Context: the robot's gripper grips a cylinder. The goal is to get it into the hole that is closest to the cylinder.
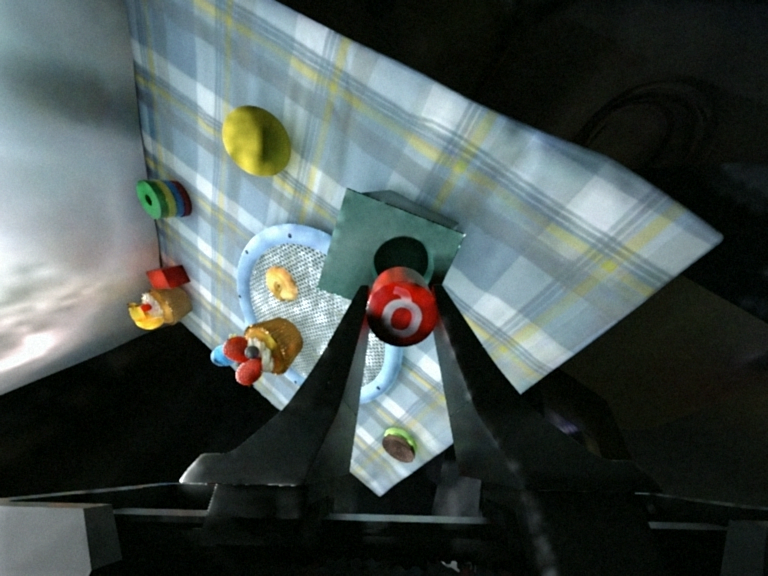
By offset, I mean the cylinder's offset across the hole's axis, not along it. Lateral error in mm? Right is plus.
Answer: -4 mm
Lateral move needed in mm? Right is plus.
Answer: 4 mm
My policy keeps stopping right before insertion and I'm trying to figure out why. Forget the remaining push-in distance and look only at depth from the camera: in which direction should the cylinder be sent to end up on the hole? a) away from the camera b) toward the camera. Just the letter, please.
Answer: b
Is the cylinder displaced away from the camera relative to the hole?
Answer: Yes
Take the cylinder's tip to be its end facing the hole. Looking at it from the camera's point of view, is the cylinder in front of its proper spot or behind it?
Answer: behind
